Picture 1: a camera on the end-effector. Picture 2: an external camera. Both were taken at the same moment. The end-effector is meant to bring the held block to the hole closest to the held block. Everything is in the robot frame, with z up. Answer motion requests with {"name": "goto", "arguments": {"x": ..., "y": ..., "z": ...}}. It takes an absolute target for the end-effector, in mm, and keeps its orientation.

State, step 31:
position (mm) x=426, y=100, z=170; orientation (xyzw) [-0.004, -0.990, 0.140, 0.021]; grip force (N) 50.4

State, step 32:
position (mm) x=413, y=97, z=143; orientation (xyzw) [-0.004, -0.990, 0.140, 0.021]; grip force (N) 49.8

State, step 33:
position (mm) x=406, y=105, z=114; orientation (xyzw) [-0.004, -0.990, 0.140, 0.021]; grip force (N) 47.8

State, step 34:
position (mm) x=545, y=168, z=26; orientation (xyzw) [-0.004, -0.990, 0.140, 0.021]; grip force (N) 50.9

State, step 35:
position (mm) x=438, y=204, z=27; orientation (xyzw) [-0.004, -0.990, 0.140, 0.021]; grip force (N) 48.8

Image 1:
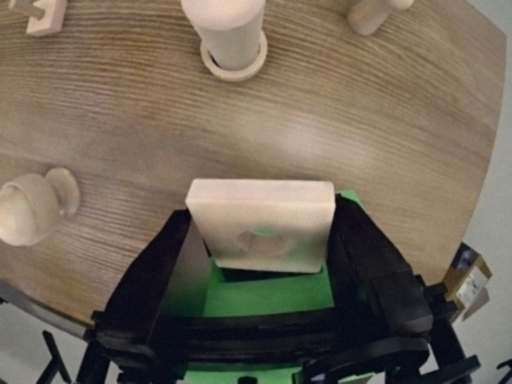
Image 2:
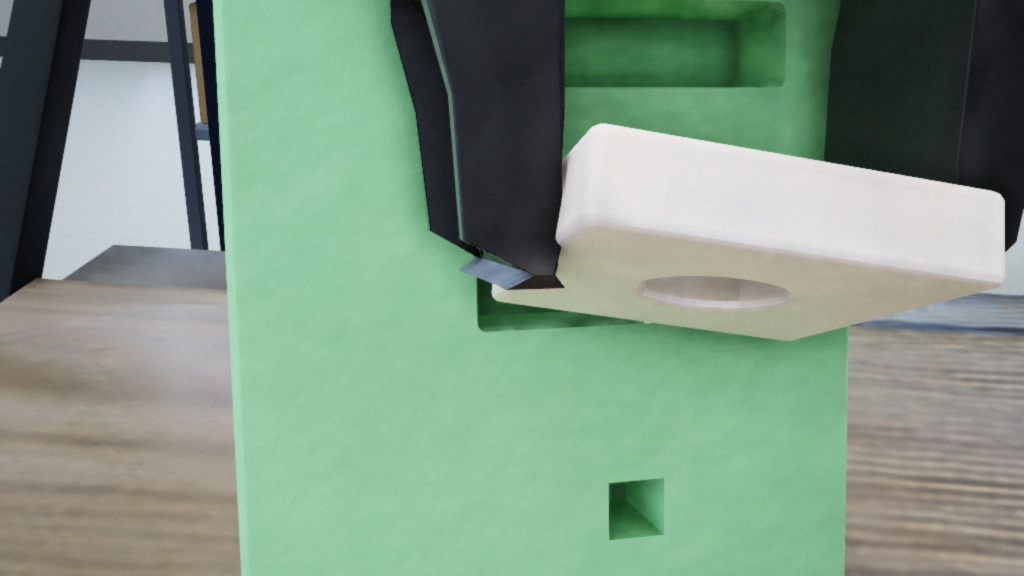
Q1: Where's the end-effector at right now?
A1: x=438, y=204, z=27
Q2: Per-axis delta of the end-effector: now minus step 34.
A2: x=-107, y=36, z=1
